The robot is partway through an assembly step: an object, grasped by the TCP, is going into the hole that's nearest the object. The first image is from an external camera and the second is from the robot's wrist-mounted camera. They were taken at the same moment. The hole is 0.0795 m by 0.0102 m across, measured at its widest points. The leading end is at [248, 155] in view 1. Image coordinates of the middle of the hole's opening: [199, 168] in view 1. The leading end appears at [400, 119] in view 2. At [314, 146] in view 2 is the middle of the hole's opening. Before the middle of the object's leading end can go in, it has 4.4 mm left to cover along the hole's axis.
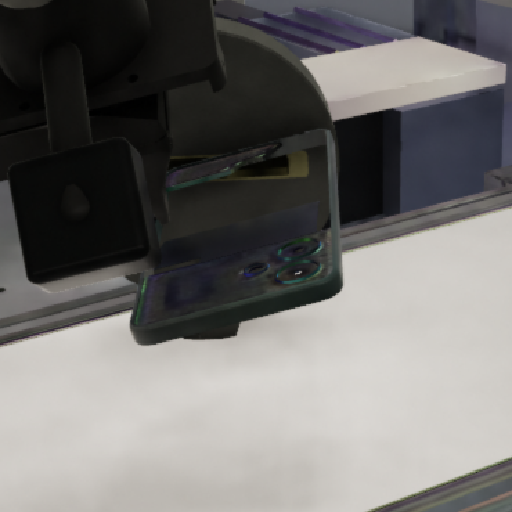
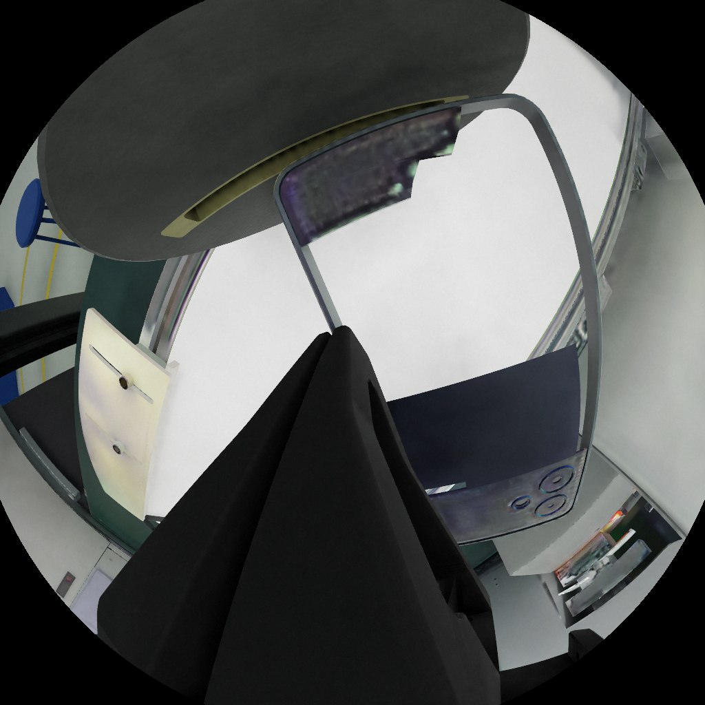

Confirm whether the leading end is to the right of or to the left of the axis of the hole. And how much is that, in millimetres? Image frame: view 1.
right, 22.0 mm

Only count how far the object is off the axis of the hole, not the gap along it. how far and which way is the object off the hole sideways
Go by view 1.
22.0 mm right

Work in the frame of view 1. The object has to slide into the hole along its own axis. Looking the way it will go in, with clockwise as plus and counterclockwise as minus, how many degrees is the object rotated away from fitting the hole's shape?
-14.0°

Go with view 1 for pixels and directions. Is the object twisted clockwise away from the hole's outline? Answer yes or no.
No

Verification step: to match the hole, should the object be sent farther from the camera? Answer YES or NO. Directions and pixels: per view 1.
YES

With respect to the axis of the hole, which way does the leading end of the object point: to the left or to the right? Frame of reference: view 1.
right

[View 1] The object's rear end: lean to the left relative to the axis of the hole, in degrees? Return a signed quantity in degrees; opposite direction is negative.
3.4
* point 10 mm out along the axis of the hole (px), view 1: [199, 176]
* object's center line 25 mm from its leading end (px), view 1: [246, 173]
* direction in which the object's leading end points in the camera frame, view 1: [-0.02, -0.40, 0.92]
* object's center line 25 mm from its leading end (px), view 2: [441, 202]
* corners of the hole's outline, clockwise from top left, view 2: [181, 216], [446, 99], [436, 115], [199, 222]
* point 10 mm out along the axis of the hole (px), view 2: [330, 174]
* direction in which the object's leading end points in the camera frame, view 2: [-0.38, -0.88, -0.27]
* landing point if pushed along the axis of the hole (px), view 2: [392, 107]
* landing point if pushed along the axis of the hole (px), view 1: [248, 151]

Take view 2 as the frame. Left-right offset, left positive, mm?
-23.0 mm
